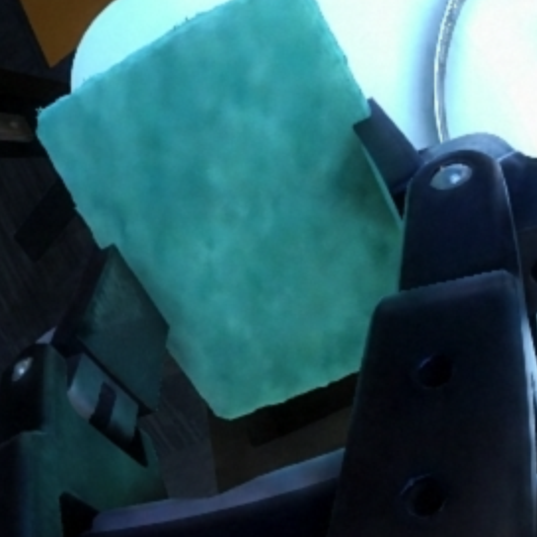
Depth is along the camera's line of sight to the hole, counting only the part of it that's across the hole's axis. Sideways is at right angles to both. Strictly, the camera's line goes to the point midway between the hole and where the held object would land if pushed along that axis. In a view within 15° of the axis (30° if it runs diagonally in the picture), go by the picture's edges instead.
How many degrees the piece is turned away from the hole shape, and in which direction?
2.8° clockwise

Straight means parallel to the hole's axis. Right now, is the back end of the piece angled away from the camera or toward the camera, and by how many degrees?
Away from the camera, 17.0 degrees

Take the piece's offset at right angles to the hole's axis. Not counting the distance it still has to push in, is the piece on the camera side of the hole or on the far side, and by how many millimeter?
On the camera side, 4.0 mm.
